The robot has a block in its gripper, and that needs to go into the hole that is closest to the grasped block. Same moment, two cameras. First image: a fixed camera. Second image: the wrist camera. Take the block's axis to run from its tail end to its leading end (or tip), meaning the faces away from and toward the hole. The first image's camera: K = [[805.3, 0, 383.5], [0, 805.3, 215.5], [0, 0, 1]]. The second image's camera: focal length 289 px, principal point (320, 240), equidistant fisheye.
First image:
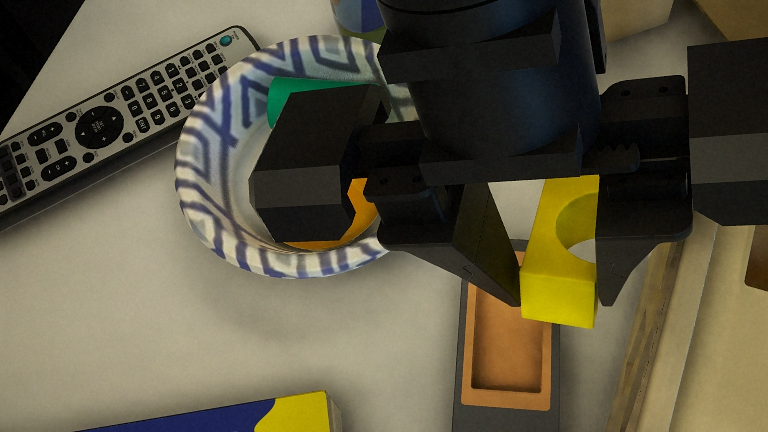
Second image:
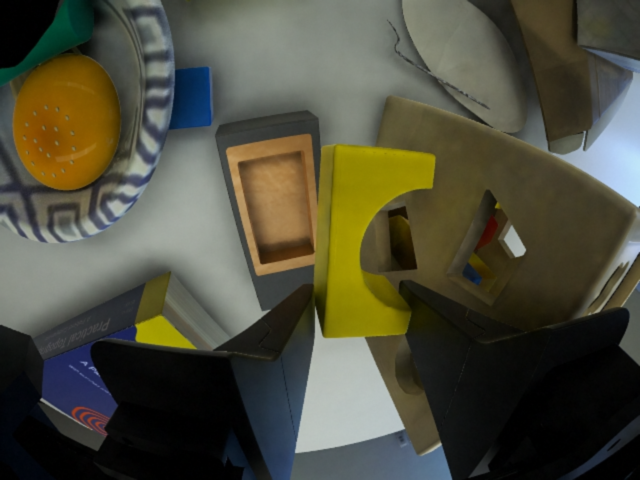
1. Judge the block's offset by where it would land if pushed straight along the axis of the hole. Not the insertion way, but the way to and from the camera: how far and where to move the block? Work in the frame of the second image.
5.5 mm farther from the camera

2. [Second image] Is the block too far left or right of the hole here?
right

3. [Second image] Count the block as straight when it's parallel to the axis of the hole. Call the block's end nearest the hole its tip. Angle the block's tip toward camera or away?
toward

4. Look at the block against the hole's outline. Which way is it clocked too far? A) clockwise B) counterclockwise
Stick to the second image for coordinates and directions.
A
